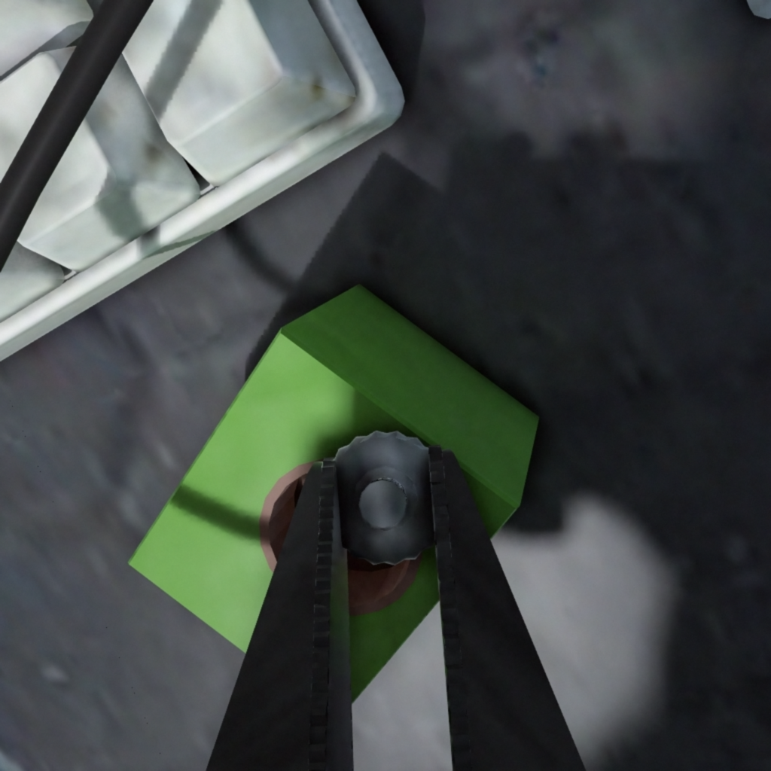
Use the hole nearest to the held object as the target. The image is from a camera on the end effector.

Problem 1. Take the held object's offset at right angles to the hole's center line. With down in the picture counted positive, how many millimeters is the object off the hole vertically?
-7.3 mm

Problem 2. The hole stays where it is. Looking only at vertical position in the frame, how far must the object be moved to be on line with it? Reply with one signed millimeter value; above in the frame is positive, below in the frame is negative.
-7.3 mm

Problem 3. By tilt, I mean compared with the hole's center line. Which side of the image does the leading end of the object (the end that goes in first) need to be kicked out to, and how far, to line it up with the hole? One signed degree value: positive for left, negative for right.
-11°

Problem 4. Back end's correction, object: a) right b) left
b

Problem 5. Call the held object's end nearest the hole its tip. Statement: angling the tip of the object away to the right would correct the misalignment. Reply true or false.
true

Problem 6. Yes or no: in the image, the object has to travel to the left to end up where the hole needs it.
Yes

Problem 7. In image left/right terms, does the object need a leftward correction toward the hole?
Yes

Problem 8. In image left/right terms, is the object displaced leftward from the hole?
No

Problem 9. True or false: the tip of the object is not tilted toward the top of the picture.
True

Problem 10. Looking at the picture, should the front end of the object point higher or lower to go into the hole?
higher

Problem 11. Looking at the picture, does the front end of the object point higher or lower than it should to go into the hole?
lower
